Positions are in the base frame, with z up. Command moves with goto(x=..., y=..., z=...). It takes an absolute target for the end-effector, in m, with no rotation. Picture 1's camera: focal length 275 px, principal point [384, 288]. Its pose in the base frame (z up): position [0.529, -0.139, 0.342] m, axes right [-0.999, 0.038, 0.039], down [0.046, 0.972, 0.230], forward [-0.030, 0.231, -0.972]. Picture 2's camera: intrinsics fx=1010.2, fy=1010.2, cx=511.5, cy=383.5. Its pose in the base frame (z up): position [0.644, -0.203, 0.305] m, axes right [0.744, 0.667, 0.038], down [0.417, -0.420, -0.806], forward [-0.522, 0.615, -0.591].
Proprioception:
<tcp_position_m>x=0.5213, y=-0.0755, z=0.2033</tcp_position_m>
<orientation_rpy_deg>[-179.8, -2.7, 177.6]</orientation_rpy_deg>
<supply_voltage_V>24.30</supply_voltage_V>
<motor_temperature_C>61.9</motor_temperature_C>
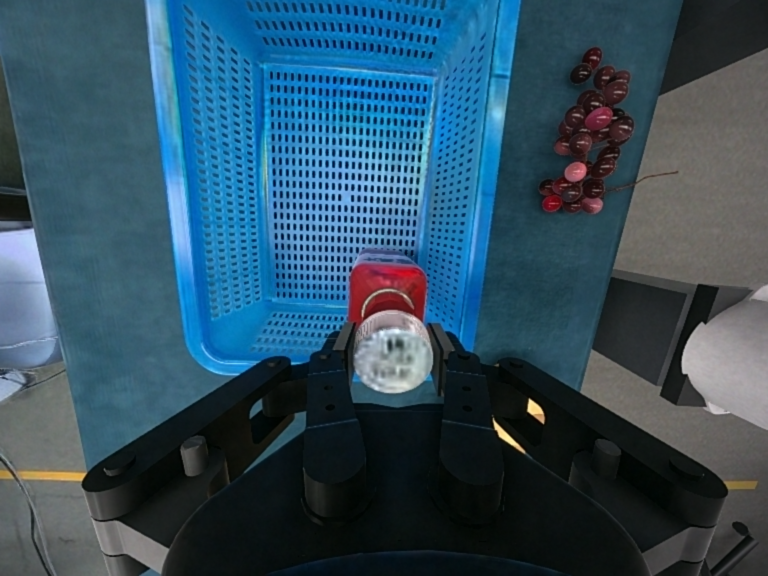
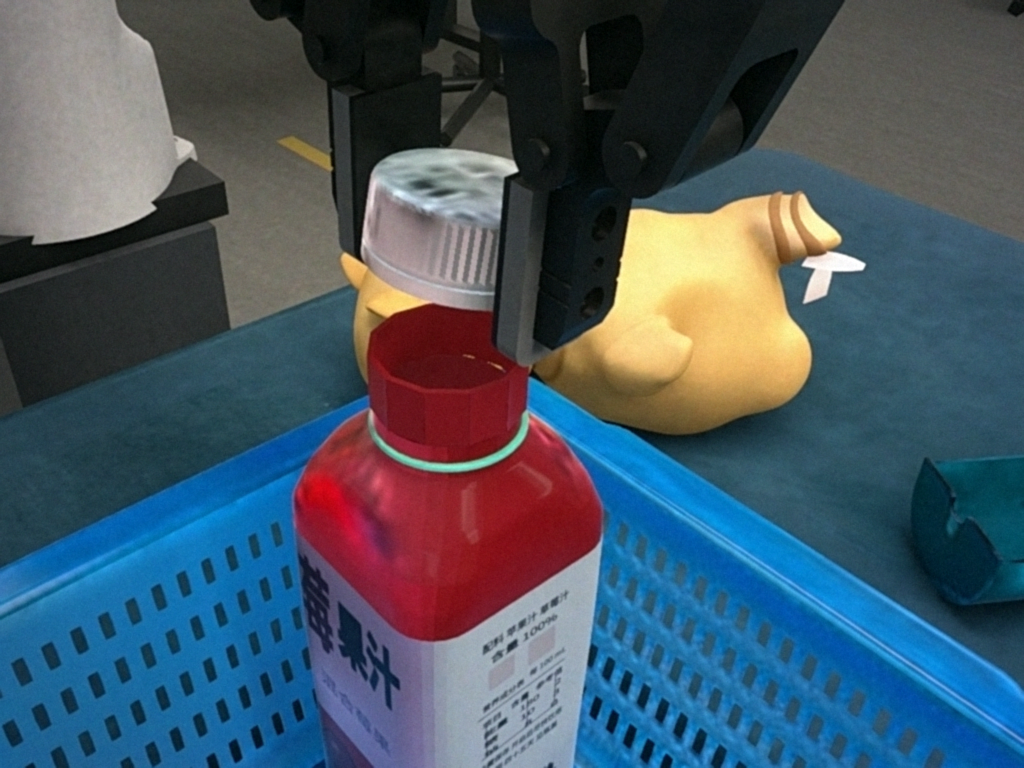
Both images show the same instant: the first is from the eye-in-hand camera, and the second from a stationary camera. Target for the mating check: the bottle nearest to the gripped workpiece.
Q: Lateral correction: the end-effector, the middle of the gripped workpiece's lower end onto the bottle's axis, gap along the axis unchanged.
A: goto(x=0.5211, y=-0.0790, z=0.2033)
